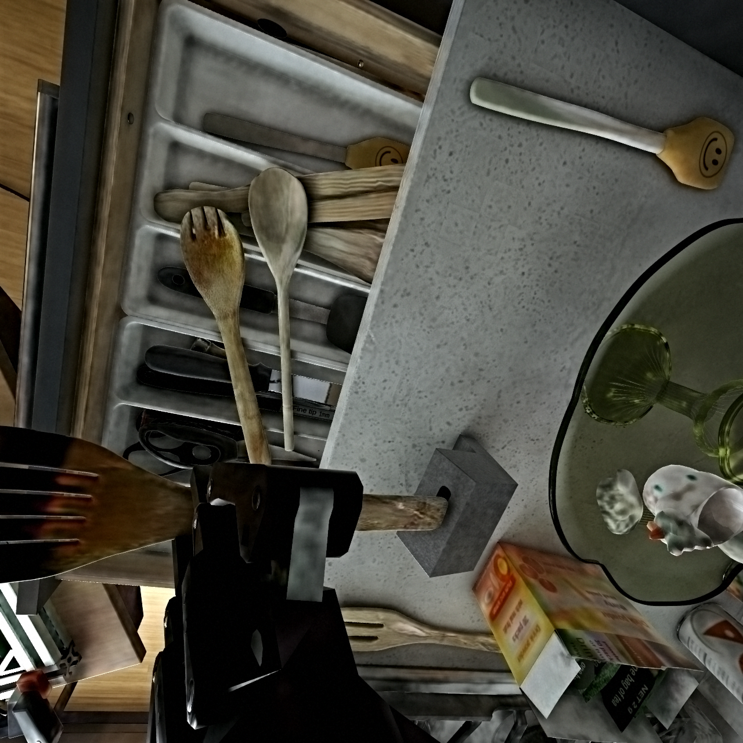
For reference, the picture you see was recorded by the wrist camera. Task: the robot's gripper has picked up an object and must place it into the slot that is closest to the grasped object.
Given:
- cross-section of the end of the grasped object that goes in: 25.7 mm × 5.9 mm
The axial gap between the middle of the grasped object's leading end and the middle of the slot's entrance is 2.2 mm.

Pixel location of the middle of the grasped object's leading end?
(443, 513)

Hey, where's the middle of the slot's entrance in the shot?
(438, 504)

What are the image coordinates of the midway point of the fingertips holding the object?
(206, 504)

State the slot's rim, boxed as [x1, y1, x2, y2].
[427, 485, 450, 523]

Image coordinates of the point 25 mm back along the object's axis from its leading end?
(419, 513)

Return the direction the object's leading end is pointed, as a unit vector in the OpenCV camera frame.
[0.78, 0.22, 0.58]

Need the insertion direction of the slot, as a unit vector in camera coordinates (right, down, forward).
[0.79, 0.21, 0.58]

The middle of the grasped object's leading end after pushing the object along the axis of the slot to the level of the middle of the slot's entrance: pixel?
(445, 513)

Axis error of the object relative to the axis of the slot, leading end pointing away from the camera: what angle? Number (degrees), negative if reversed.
0

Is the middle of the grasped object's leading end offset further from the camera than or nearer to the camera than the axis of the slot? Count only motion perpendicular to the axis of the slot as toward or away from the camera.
Nearer

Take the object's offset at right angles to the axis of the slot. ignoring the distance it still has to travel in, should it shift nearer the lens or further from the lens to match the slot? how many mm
further from the lens, 6.4 mm

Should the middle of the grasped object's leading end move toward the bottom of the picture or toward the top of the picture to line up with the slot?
Up

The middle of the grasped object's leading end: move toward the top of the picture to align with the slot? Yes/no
Yes

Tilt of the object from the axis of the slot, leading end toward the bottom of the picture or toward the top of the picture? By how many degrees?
1° down

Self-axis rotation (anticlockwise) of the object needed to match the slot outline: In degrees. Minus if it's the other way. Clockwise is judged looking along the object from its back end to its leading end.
-7

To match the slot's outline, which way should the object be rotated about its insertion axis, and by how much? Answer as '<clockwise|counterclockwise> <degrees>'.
clockwise 7

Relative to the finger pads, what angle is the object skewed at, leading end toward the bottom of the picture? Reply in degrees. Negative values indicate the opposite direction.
2
